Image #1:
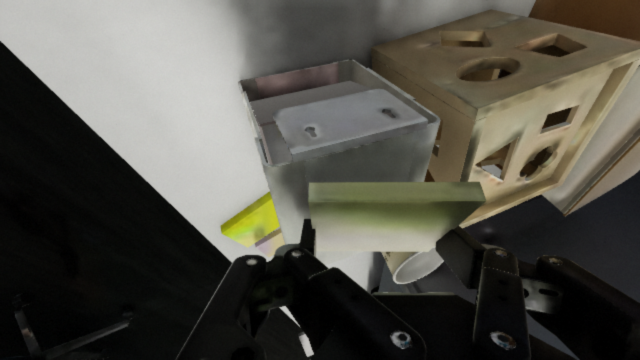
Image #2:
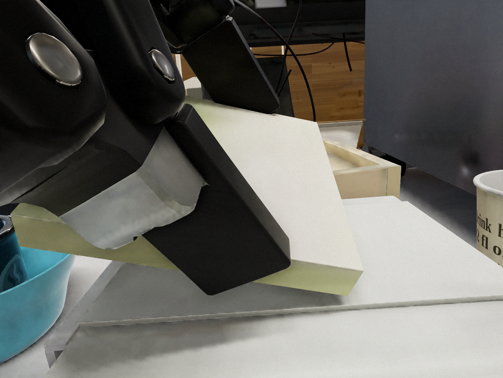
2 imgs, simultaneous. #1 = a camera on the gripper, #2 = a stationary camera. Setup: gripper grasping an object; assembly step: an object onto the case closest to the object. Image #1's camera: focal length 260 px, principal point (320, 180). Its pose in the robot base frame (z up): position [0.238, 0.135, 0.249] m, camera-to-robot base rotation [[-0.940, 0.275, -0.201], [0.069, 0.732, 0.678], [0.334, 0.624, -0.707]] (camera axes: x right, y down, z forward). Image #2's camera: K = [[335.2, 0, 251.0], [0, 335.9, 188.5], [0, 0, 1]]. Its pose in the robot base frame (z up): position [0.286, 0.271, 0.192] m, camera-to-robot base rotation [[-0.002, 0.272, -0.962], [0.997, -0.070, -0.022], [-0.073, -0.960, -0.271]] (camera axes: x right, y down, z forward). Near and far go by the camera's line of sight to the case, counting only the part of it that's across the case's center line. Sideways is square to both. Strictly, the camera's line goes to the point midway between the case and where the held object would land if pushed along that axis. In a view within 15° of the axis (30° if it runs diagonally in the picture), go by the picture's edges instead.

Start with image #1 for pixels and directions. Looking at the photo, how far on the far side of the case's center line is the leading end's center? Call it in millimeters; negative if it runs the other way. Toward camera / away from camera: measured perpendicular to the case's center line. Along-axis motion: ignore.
-22
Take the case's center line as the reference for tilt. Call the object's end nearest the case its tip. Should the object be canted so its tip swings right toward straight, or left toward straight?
Left
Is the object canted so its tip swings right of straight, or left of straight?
Right
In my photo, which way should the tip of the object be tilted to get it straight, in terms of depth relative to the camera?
Away from the camera
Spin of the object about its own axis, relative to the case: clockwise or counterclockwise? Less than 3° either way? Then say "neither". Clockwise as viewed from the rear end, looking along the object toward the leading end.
neither
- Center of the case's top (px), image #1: (364, 207)
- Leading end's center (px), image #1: (379, 215)
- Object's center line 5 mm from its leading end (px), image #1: (380, 223)
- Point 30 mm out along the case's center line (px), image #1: (385, 240)
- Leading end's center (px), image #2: (210, 178)
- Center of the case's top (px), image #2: (280, 241)
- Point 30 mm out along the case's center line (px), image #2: (276, 158)
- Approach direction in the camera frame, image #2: [0.07, 0.96, 0.27]
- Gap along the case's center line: 26 mm
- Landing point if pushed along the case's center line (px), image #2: (218, 250)
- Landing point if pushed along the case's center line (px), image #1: (359, 187)
